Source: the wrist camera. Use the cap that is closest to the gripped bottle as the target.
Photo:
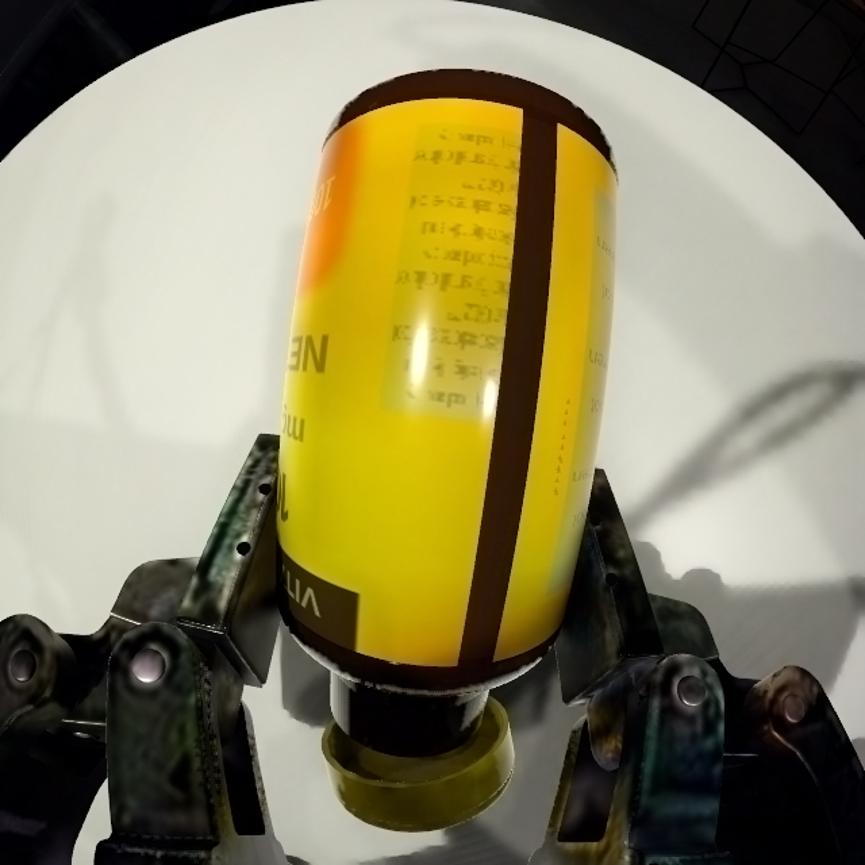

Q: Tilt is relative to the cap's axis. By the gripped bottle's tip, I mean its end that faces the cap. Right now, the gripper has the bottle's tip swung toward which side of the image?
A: Left
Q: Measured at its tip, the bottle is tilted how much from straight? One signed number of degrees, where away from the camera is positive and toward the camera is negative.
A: +13°
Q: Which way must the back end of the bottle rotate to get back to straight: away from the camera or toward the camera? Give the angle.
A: Away from the camera, 13°
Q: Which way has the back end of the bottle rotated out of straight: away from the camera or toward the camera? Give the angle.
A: Toward the camera, 13°
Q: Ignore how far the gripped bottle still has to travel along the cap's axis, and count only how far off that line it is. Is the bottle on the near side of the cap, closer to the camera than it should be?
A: Yes
